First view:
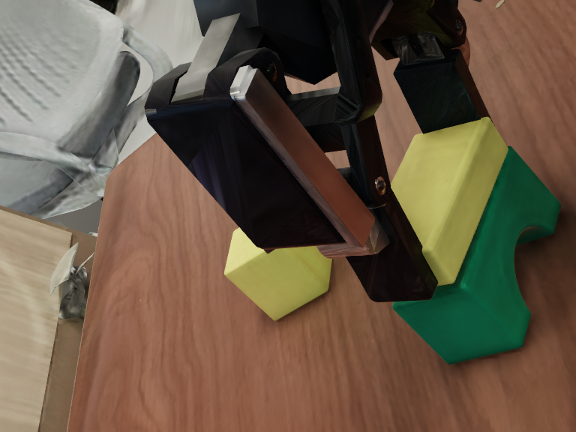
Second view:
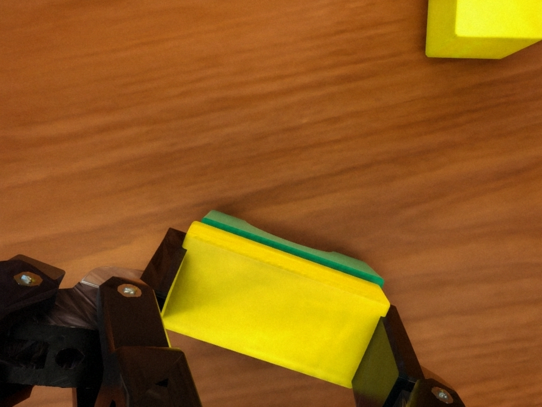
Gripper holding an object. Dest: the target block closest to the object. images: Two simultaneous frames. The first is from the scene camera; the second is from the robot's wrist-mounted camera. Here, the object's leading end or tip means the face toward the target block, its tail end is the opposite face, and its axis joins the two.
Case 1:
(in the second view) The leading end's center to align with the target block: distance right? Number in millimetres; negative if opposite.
2.4
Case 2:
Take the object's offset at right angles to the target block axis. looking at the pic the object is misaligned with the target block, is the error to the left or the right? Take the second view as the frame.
to the left
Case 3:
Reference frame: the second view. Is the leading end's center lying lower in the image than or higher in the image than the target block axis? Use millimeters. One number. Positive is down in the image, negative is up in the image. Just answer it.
-0.2
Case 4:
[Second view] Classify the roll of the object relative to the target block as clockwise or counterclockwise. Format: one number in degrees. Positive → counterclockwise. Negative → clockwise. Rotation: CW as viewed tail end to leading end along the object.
-1
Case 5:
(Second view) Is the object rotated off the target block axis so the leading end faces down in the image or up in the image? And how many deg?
Up, 8°
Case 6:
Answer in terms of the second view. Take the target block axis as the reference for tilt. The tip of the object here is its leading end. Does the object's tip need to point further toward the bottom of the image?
Yes
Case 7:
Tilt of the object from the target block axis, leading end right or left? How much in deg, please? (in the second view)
Left, 1°
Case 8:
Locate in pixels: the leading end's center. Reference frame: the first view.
(444, 221)
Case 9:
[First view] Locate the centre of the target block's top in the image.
(451, 223)
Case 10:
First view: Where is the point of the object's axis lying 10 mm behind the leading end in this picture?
(429, 198)
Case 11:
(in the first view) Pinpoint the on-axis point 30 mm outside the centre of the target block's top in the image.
(392, 159)
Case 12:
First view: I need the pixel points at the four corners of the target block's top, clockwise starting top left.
(440, 170), (511, 142), (465, 286), (389, 308)
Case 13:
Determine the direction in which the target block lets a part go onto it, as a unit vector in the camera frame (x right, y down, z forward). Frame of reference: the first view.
[0.65, 0.65, 0.40]
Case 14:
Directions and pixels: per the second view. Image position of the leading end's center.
(272, 294)
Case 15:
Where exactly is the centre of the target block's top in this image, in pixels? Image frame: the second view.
(279, 292)
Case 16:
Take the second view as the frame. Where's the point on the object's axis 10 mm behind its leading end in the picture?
(273, 308)
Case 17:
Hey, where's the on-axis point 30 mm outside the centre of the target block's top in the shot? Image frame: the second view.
(283, 321)
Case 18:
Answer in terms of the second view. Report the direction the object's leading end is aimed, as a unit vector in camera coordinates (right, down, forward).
[-0.03, -0.22, 0.98]
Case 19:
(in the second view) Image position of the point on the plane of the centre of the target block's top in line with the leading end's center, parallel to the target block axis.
(271, 291)
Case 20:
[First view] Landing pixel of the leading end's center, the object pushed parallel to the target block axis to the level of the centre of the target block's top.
(451, 228)
